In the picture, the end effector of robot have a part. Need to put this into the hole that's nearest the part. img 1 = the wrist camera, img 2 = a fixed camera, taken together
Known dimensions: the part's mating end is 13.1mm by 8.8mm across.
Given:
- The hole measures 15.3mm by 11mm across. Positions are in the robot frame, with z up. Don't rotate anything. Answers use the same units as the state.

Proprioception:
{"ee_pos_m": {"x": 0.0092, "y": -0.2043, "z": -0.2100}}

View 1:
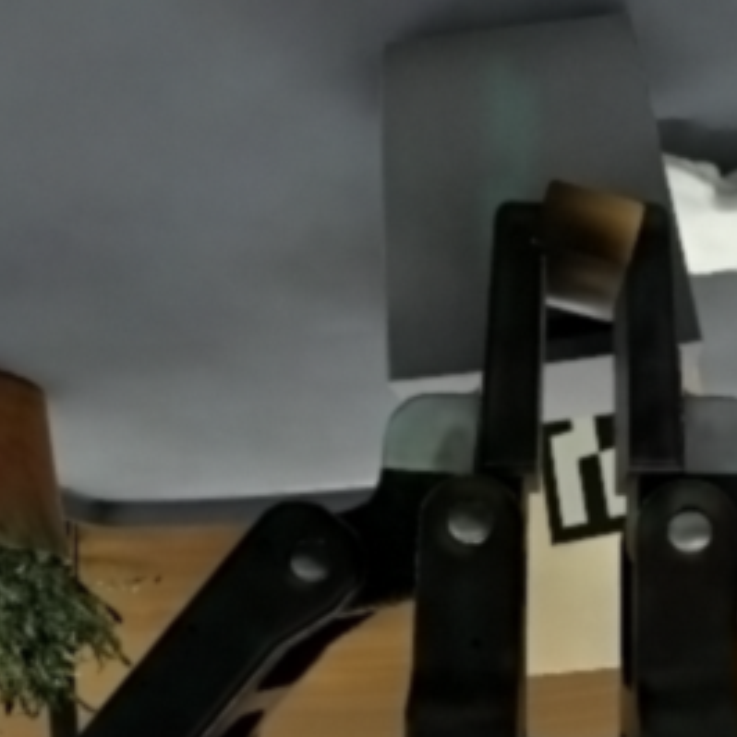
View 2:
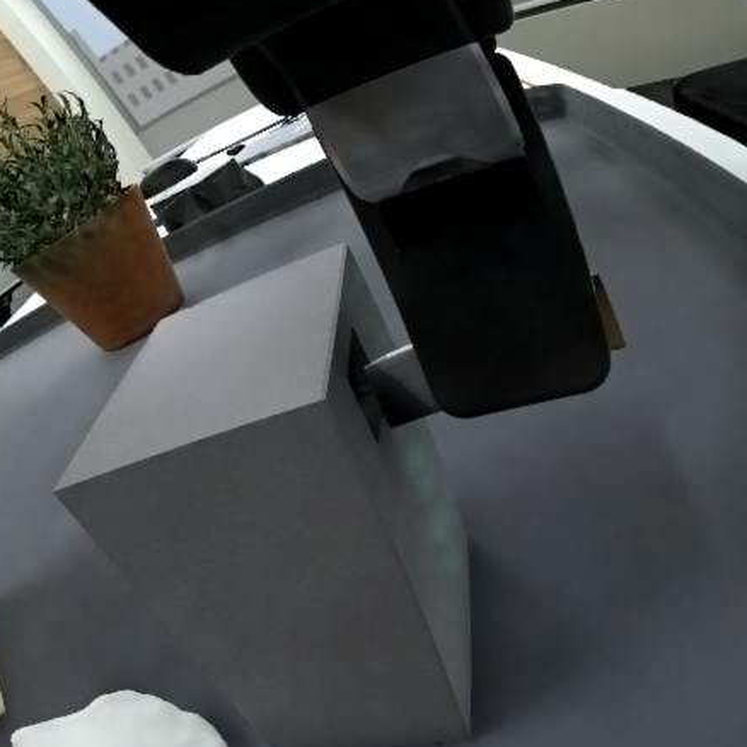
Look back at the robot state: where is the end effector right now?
{"x": 0.0092, "y": -0.2043, "z": -0.2100}
